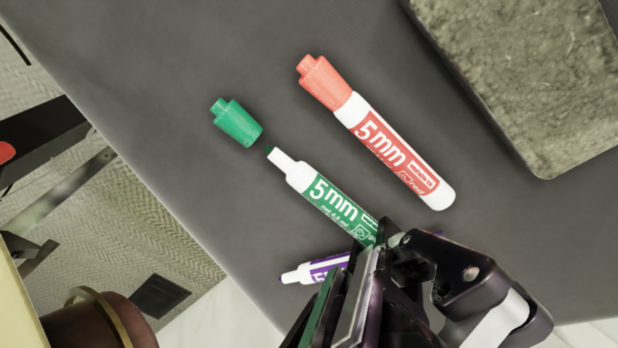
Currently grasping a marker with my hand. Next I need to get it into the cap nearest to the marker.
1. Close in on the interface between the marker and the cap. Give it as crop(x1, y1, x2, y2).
crop(230, 100, 330, 200)
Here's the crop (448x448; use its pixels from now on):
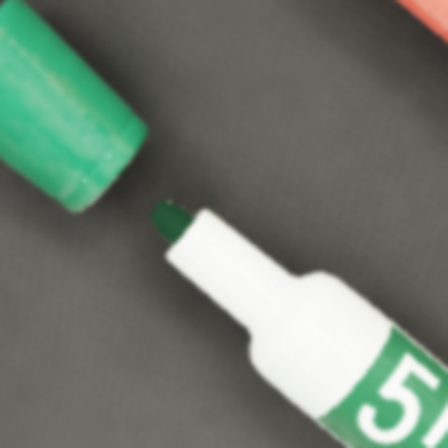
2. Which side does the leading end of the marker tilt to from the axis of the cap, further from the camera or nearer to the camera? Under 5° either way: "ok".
further
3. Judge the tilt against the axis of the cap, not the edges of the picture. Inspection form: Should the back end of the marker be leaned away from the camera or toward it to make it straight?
The back end should be leaned 9° away from the camera.
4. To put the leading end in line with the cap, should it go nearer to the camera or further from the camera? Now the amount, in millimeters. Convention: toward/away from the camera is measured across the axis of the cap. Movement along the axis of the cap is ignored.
Can't tell exactly from this view: somewhere between 3.0 mm nearer and 9.0 mm further. A closer look or another angle would help.
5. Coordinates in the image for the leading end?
[155, 207]
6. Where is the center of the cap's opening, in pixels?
[112, 170]
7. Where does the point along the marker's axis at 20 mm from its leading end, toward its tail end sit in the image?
[268, 301]
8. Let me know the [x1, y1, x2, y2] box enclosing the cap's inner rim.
[79, 132, 145, 209]
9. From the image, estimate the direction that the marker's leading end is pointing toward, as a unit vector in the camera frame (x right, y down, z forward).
[-0.76, -0.63, -0.19]
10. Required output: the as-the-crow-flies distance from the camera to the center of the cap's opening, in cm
17.8 cm
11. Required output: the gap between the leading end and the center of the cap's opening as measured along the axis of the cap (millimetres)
7.1 mm
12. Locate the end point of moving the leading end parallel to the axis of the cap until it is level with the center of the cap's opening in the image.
[114, 172]
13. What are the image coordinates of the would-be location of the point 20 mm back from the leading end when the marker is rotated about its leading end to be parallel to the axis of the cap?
[262, 301]
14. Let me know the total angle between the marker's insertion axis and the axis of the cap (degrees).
9°
